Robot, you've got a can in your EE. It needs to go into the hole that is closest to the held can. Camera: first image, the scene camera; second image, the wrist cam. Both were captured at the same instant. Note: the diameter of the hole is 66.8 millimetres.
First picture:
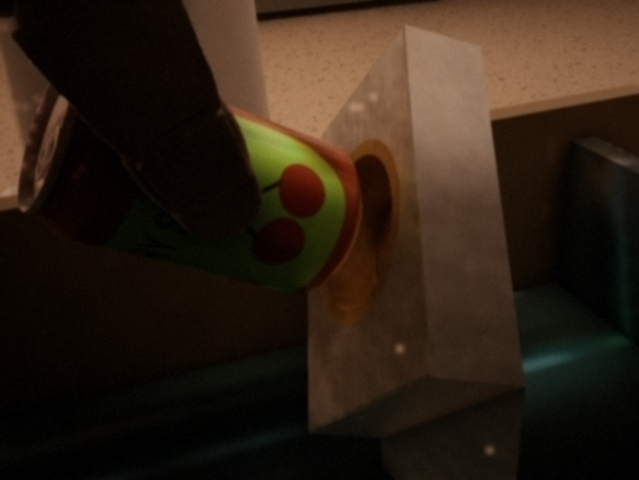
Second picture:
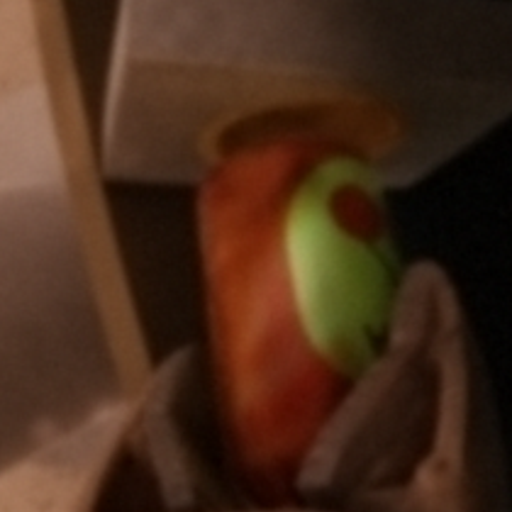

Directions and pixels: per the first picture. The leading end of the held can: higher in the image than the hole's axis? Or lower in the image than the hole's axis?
higher
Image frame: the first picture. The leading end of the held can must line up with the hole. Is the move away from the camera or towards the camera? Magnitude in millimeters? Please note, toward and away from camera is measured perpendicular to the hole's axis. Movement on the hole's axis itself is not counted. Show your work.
The first picture: leading end at [327, 224], hole at [354, 232]
The second picture: leading end at [283, 171], hole at [306, 141]
Let g be the gap along the axis, d the offset away from the first picture's camera, and s the offset downward in the first picture
s ≈ -1.2 mm
In the first picture it looks 12.2 mm out along the axis: 0.92 g + 0.39 d = 12.2
In the second picture it looks -9.5 mm across the axis (right is positive): -0.78 d + 0.63 s = -9.5
Solving: g = 8.5 mm, d = 11.2 mm
=> towards, 11.2 mm
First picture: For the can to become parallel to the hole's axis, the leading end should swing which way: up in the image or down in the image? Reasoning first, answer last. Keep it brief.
Leading end at [327, 224]
50 mm back along its center line: [227, 193]
If it were straight, that would be at [216, 204]
The difference has a component of 13.1 px up in the image
At about 2.47 px/mm, that's 13.1 / 2.47 = 5.3 mm
Its tail end leans asin(5.3 / 50) = 6° that way, so its leading end points down in the image
=> up
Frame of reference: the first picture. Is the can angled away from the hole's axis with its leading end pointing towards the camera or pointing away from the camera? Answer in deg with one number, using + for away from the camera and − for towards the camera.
+12
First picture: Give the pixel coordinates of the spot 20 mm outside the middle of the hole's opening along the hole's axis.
[311, 224]
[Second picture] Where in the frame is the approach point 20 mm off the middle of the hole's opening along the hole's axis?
[311, 193]
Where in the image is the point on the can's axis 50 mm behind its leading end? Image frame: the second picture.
[307, 296]
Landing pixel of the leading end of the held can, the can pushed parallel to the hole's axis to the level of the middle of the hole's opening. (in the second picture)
[282, 149]
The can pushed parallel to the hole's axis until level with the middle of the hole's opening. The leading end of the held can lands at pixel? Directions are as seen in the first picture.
[345, 227]
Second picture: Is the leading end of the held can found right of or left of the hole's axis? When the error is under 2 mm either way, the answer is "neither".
left
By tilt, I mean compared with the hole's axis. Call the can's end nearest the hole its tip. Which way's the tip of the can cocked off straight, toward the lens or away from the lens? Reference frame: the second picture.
Away
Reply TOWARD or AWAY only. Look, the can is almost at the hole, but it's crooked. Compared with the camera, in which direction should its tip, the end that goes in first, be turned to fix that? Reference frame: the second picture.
TOWARD
